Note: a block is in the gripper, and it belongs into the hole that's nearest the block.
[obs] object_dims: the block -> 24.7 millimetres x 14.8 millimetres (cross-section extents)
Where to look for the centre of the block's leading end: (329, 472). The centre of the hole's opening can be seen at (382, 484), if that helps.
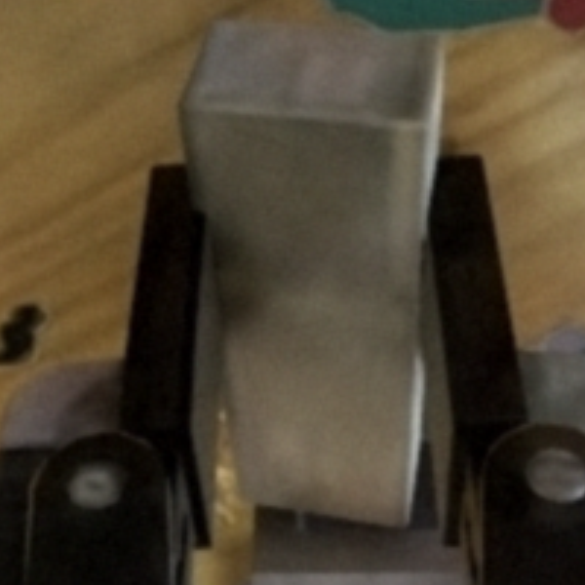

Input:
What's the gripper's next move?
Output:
Tilt the block's rear end 4° away from the camera, pivoting on its leading end. Twist it 11° counterclockwise, as seen from its rear end. Shift the block 7.8 mm right and 0.7 mm away from the camera. Then slide it straight in.
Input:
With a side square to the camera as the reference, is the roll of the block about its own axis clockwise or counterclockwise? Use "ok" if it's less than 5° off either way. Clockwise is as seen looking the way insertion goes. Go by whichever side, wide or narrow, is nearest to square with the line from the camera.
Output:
clockwise
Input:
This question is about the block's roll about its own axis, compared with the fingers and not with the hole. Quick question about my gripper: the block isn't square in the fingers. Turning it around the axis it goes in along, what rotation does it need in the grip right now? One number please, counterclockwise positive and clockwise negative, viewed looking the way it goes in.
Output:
11°
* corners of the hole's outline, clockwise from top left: (297, 443), (464, 440), (475, 529), (296, 530)
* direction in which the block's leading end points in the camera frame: [0.10, 0.67, 0.74]
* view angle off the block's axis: 32°
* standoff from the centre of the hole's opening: 4.1 mm
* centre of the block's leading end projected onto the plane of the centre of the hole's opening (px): (330, 488)
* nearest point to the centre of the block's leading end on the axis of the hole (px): (382, 468)
